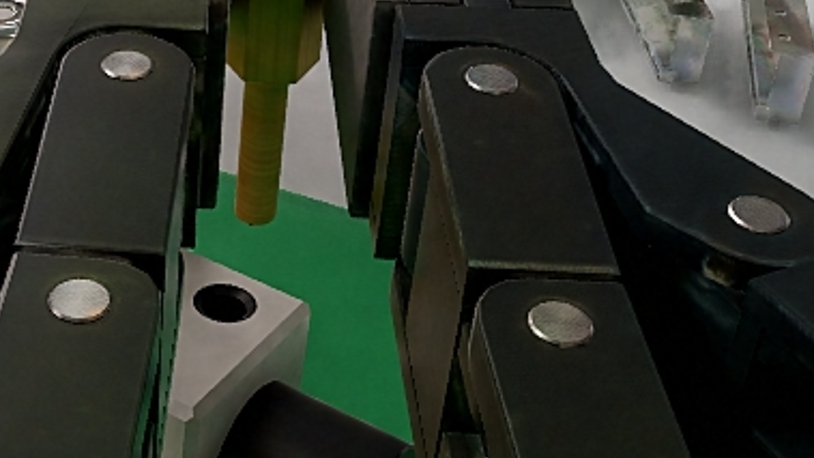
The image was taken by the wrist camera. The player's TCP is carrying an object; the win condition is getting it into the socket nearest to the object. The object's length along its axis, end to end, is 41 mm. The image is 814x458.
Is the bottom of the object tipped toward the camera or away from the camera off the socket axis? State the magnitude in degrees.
7.5 degrees away
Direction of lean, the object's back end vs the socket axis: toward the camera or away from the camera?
Toward
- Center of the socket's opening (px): (225, 302)
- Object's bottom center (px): (255, 216)
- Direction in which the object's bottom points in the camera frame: [-0.03, 0.83, 0.56]
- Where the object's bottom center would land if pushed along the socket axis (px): (243, 317)
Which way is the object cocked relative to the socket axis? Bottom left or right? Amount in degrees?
1.3 degrees right
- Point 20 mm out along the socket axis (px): (239, 166)
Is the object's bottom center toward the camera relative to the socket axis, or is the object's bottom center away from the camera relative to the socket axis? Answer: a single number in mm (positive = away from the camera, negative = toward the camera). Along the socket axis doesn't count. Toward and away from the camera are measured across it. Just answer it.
-2.5
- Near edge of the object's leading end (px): (253, 230)
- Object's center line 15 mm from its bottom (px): (263, 115)
